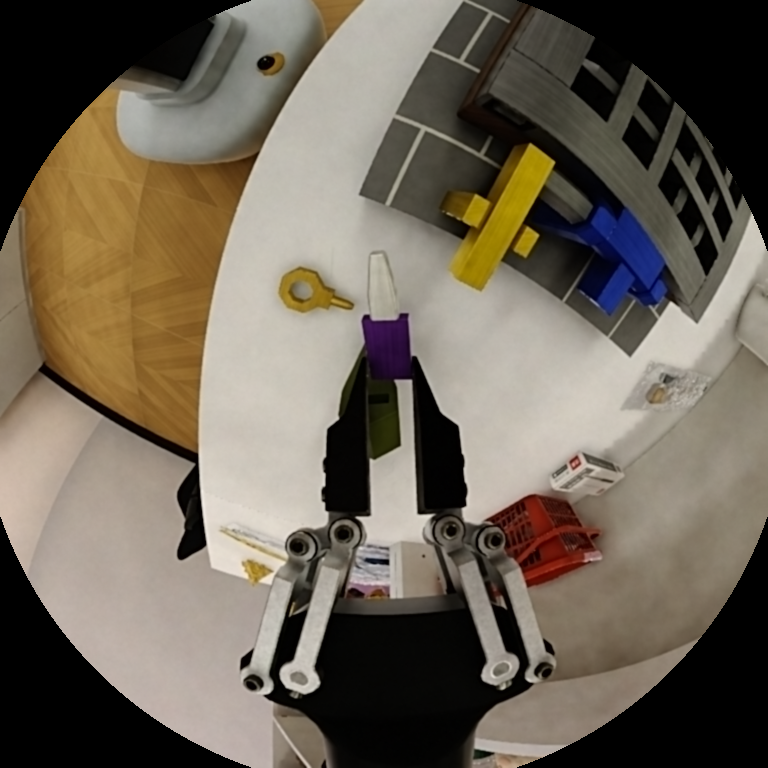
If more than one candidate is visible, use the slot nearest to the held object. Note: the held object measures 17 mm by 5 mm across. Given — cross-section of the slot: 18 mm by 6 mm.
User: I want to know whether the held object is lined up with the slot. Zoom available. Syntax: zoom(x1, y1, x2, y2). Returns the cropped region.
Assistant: zoom(250, 220, 490, 460)
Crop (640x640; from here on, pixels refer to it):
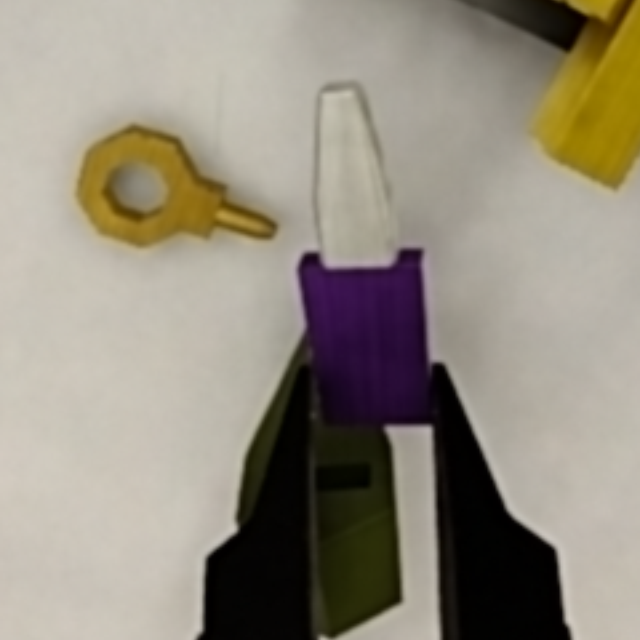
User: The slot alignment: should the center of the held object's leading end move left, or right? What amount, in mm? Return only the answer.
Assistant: left, 11.3 mm
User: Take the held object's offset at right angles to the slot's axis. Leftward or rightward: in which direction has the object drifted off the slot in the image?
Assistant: Rightward
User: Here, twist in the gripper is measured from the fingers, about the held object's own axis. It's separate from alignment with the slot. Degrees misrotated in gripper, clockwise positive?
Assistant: +8.5°
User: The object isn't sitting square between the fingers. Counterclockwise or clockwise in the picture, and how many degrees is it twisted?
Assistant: Clockwise, 8.5°
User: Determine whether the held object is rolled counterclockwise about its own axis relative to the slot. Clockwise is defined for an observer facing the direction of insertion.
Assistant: no
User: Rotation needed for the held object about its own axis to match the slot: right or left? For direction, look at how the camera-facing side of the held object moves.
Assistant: right
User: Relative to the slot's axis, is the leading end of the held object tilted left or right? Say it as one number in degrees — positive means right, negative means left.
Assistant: +1.3
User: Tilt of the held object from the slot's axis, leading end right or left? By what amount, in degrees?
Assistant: right, 1.3°
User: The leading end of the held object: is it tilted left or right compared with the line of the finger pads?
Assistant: right
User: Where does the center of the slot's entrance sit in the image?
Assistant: (315, 478)
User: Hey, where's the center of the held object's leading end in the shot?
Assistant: (378, 416)
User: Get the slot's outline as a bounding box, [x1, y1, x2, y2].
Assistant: [261, 462, 370, 494]
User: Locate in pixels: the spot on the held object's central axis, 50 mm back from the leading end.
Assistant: (341, 99)
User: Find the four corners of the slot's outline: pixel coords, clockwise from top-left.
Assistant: (264, 470), (369, 462), (370, 487), (261, 494)
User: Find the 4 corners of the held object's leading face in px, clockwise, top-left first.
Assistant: (328, 406), (434, 406), (432, 427), (323, 426)
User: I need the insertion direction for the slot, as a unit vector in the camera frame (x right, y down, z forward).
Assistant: [0.09, 0.76, 0.65]
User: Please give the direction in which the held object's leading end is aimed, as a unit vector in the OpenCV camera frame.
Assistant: [0.11, 0.75, 0.66]
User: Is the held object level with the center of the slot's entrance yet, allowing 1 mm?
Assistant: no
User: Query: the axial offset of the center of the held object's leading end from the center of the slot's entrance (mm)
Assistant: 11.6 mm
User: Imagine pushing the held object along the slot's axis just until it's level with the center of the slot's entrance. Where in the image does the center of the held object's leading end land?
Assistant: (383, 471)
